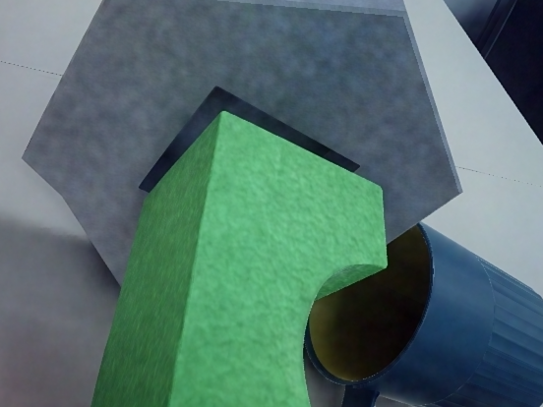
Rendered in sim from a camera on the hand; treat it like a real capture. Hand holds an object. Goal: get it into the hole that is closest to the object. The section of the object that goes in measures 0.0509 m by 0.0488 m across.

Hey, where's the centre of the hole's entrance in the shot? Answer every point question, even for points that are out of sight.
(245, 176)
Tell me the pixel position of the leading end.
(256, 191)
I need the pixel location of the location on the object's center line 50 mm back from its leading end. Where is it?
(235, 369)
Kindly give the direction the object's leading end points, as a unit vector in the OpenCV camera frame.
[0.10, -0.80, 0.59]
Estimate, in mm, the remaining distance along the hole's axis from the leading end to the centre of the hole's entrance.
13.0 mm
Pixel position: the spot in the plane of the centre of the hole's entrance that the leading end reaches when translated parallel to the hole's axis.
(258, 159)
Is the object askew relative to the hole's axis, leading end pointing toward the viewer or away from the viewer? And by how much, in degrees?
toward, 9 degrees
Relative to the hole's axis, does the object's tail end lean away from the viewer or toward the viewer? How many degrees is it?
away, 9 degrees
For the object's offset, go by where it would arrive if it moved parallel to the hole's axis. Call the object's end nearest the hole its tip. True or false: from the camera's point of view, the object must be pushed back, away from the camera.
True
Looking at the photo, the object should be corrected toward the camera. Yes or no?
No
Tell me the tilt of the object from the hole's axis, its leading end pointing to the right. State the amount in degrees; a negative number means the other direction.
+3
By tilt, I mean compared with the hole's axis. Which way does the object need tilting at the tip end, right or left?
Left
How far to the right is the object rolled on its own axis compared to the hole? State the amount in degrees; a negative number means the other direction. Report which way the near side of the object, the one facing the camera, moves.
-2
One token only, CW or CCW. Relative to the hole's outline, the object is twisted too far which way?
CCW
